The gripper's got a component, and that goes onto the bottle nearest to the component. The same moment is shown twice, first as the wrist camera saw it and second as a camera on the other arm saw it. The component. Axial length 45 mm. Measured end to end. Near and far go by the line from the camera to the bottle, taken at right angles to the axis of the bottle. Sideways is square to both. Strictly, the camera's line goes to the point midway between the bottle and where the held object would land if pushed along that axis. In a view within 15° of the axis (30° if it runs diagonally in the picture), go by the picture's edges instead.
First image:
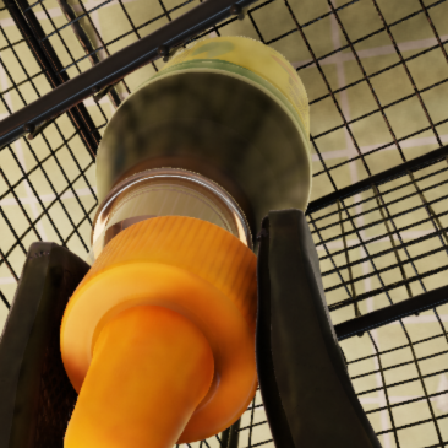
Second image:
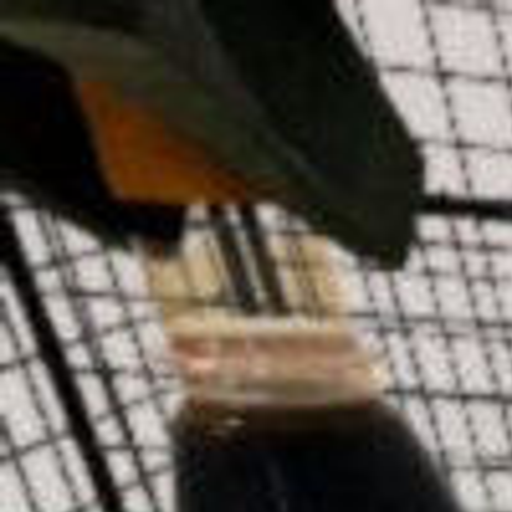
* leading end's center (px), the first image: (180, 304)
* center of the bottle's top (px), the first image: (167, 253)
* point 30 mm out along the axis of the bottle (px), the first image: (134, 326)
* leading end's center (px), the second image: (238, 196)
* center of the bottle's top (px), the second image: (262, 331)
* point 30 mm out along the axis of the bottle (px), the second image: (187, 115)
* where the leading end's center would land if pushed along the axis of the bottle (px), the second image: (286, 336)
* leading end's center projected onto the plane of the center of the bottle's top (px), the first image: (196, 258)
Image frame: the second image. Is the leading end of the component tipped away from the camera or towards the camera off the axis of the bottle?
towards
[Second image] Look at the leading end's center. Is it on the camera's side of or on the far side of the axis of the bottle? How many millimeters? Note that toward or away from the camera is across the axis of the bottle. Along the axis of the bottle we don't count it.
5 mm to the camera's side
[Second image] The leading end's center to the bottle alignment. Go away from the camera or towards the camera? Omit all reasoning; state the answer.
away
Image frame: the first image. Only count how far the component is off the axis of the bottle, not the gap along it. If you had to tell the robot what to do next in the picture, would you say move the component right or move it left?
I'd say move it left.
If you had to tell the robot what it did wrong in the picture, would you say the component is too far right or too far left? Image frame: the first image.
I'd say it's too far right.
